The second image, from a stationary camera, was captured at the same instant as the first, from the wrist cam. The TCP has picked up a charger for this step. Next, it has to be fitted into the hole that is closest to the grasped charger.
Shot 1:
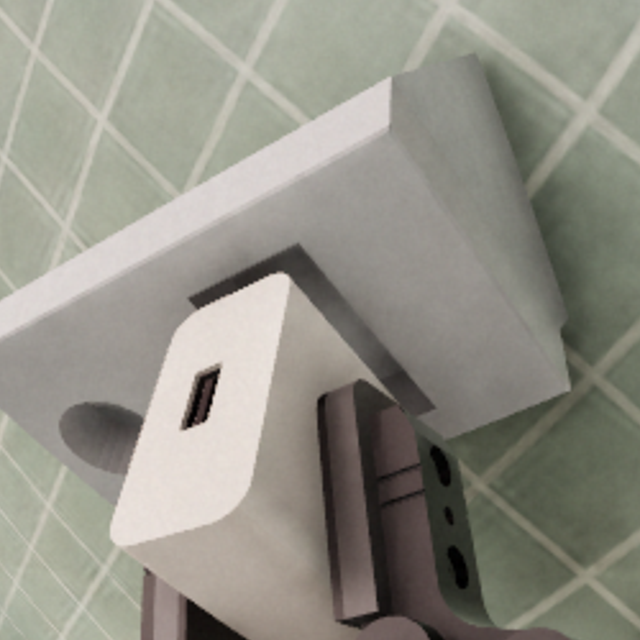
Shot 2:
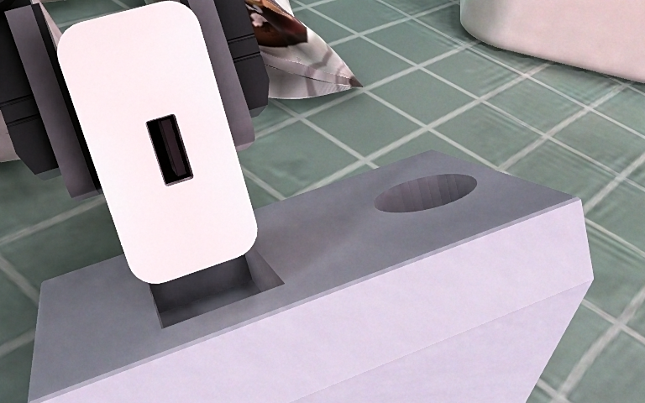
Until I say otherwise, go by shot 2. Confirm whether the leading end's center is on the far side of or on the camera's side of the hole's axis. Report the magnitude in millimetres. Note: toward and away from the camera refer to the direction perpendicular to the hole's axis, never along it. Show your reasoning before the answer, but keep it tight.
Shot 2: leading end at (184, 237), hole at (204, 270)
Shot 1: leading end at (314, 380), hole at (316, 357)
Let g be the gap along the axis, d the offset away from shot 2's camera, and s the offset to the right in shot 2
s ≈ -2.0 mm
In shot 2 it looks 8.3 mm out along the axis: 0.95 g + 0.33 d = 8.3
In shot 1 it looks 0.1 mm across the axis (right is positive): 0.59 d - 0.8 s = 0.1
Solving: g = 9.6 mm, d = -2.5 mm
=> camera's side, 2.5 mm
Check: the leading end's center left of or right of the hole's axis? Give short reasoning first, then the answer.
Leading end at (184, 237), hole at (204, 270)
Gap along the axis ≈ 9.6 mm
Pushed straight in, it lands at (197, 276)
Its miss has a component of 8.9 px left
Scale that way ≈ 4.43 px/mm
Offset = 8.9 / 4.43 = 2.0 mm
=> left
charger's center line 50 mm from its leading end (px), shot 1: (279, 618)
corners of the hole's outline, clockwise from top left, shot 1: (186, 298), (298, 242), (437, 408), (332, 448)
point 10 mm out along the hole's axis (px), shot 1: (312, 393)
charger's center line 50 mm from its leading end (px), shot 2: (113, 14)
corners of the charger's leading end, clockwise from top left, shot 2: (128, 227), (212, 200), (255, 251), (146, 288)
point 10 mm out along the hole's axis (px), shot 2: (191, 230)
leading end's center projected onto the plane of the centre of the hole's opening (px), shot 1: (319, 345)
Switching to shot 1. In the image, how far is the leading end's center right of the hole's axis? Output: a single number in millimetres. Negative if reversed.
0.1
